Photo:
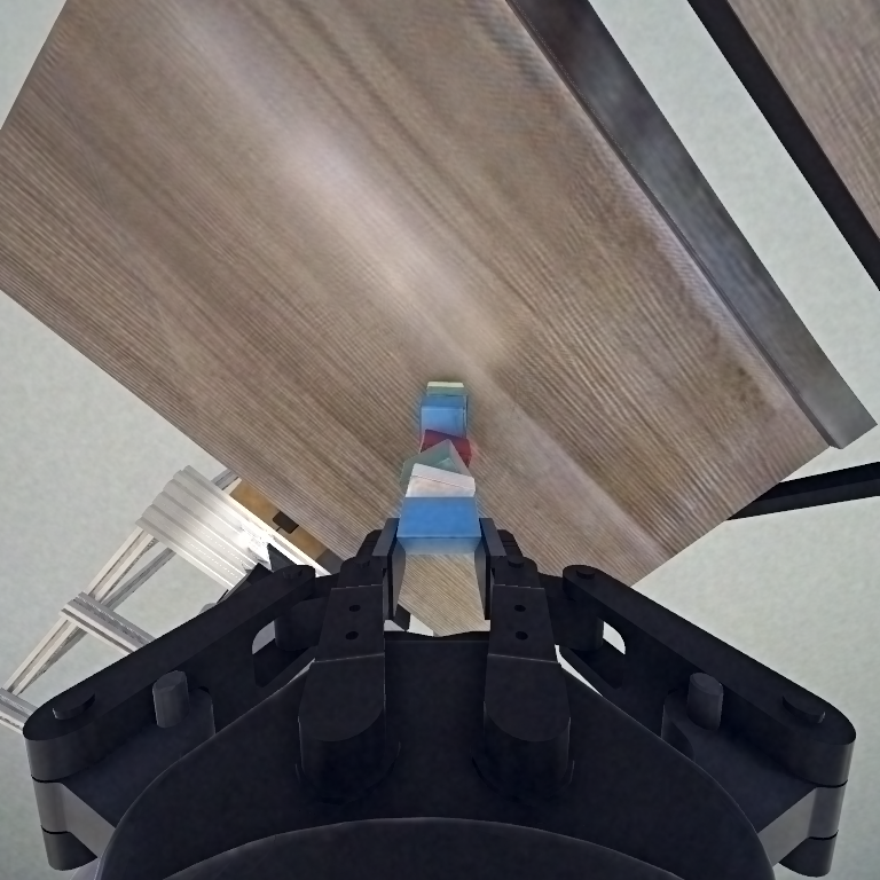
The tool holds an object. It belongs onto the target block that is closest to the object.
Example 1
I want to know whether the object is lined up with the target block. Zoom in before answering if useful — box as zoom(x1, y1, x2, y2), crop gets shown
zoom(380, 440, 530, 590)
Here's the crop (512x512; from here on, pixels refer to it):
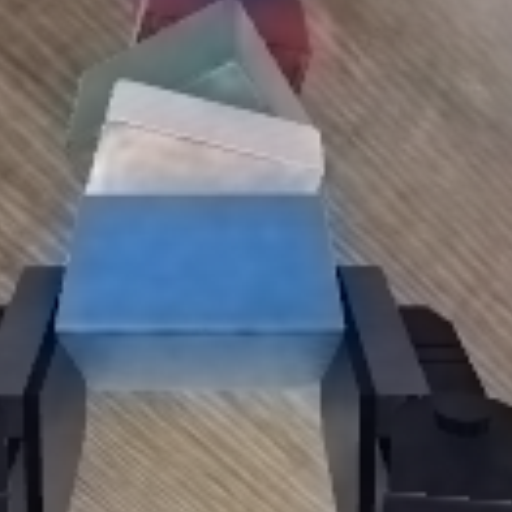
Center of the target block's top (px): [189, 236]
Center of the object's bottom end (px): [203, 289]
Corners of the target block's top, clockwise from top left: [106, 116], [326, 170], [267, 348], [58, 298]
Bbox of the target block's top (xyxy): [58, 116, 326, 348]
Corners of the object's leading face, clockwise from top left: [81, 188], [323, 187], [319, 384], [90, 384]
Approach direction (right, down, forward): [0.01, -0.32, 0.95]
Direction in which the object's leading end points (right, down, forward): [0.01, -0.34, 0.94]
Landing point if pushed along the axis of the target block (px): [204, 222]
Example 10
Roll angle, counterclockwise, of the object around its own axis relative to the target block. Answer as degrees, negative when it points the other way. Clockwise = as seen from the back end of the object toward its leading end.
+16
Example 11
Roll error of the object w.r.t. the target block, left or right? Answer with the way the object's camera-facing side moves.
Left
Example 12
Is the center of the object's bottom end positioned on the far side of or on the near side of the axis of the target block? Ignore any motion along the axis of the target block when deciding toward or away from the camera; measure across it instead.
Near side
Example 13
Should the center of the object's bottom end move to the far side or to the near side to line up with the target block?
Far side
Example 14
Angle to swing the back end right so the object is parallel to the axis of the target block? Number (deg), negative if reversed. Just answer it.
0
